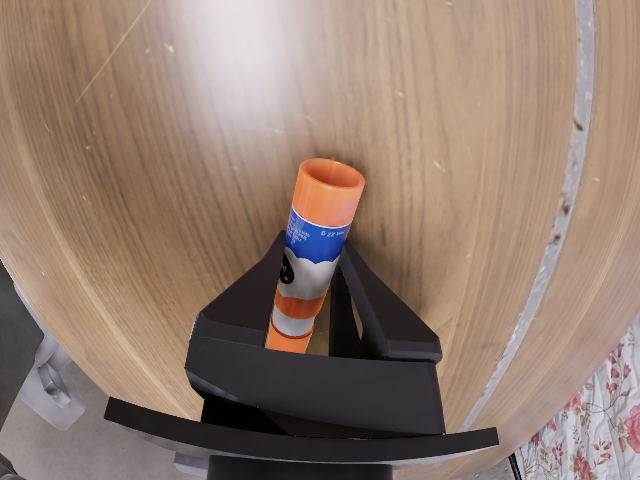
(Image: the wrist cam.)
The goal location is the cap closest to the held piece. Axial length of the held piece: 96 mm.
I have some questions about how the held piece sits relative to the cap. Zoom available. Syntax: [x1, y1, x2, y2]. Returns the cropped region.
[190, 150, 420, 380]
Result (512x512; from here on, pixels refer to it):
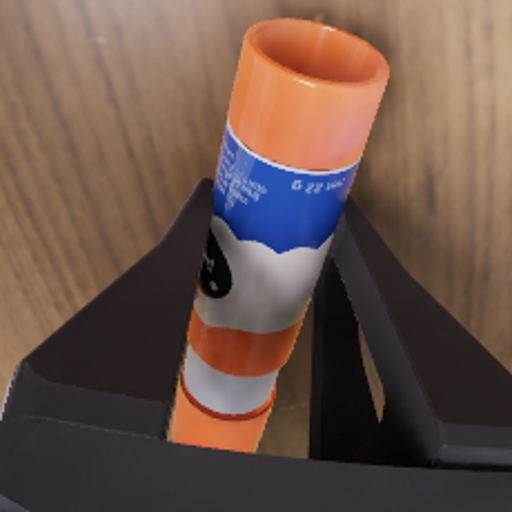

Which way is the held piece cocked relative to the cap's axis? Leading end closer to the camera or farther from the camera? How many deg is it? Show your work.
If it were straight, the held piece would be seen about 43° from end-on
It's seen about 37° from end-on
Its back end leans 43 - 37 = 6° closer to the camera, so its leading end points farther from the camera
So: farther, 6°

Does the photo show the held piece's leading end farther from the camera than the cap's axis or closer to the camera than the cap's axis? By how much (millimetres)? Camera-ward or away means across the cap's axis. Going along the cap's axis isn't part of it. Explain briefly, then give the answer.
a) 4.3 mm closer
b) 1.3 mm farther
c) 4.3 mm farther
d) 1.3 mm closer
Leading end at (228, 377), cap at (228, 383)
Gap along the axis ≈ 7.2 mm
Pushed straight in, it lands at (224, 394)
Its miss has a component of 11.4 px closer to the camera
Scale that way ≈ 2.65 px/mm
Offset = 11.4 / 2.65 = 4.3 mm
So: a
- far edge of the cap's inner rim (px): (236, 352)
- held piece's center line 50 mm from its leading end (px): (266, 240)
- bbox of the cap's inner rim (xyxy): [183, 350, 272, 419]
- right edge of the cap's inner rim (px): (272, 394)
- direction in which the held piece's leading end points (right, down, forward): [-0.22, 0.77, 0.60]
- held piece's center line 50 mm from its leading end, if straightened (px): (267, 227)
